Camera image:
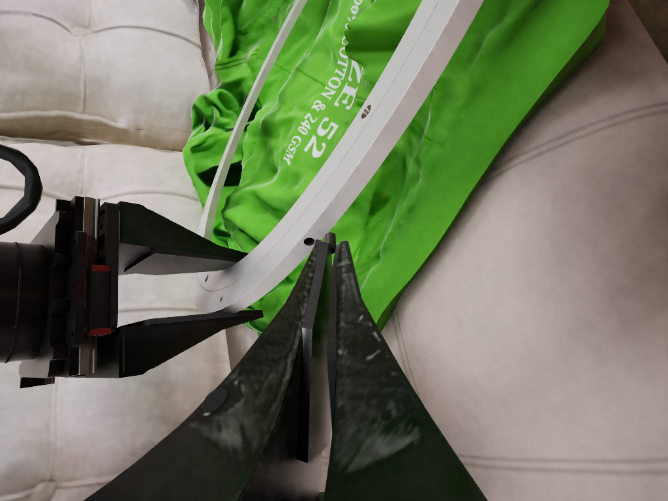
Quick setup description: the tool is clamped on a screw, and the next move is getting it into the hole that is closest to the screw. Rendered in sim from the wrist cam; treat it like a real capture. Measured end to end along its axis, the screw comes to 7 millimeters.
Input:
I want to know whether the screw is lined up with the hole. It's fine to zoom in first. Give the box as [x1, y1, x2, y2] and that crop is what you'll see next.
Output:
[280, 190, 380, 290]
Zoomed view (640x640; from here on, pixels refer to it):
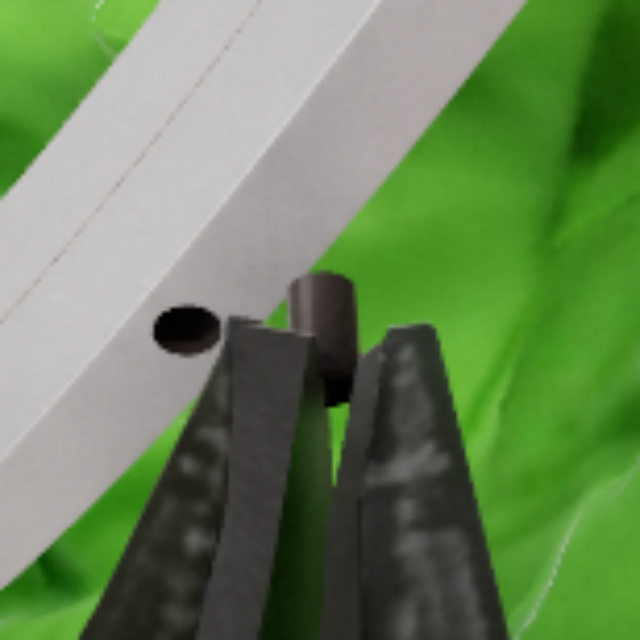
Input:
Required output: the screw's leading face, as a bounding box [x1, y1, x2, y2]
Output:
[287, 271, 355, 310]
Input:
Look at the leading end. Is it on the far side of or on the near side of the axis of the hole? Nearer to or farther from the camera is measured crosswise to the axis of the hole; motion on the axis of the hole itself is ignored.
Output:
Near side
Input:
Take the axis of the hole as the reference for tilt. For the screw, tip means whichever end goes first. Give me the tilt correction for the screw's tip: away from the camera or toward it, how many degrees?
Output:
Away from the camera, 13°
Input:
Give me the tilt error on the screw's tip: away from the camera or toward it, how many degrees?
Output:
Toward the camera, 13°
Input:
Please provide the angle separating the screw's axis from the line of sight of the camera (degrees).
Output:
56°
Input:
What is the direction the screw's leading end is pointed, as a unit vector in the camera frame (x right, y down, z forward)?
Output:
[-0.06, -0.85, 0.53]
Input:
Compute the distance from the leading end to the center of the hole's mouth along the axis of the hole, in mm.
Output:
4 mm
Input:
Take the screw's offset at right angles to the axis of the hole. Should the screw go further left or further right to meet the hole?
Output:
left
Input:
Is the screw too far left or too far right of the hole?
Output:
right
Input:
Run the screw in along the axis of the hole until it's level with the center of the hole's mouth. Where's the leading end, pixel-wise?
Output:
(316, 247)
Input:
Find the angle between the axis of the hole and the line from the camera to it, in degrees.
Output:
44°
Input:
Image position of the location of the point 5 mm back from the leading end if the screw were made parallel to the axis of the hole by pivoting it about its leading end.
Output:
(326, 348)
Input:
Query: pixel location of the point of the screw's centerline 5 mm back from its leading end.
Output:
(325, 360)
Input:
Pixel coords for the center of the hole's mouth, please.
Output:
(187, 330)
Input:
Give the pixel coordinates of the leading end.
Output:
(321, 291)
